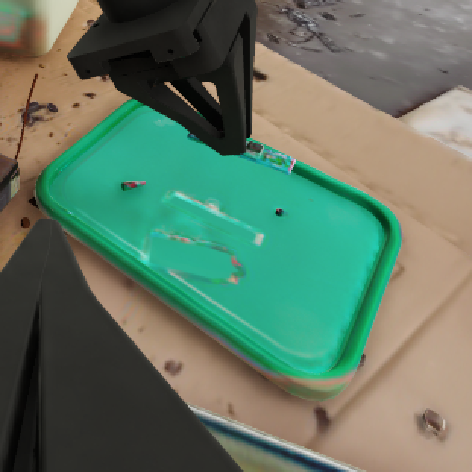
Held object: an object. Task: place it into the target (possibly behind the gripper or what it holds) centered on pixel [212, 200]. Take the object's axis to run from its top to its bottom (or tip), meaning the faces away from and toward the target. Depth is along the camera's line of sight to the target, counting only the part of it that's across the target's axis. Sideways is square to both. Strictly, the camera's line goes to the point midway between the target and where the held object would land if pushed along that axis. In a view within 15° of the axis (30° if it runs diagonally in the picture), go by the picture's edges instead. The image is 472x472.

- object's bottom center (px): [238, 149]
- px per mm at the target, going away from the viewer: 1.2
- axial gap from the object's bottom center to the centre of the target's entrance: 48.3 mm
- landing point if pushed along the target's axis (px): [221, 207]
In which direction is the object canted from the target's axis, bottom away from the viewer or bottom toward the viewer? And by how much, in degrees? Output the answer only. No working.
away, 4.4°
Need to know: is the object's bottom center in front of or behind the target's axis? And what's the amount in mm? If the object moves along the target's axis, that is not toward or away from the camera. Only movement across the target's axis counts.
in front, 2.9 mm
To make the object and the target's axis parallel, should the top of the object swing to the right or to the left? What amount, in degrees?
right, 5.2°
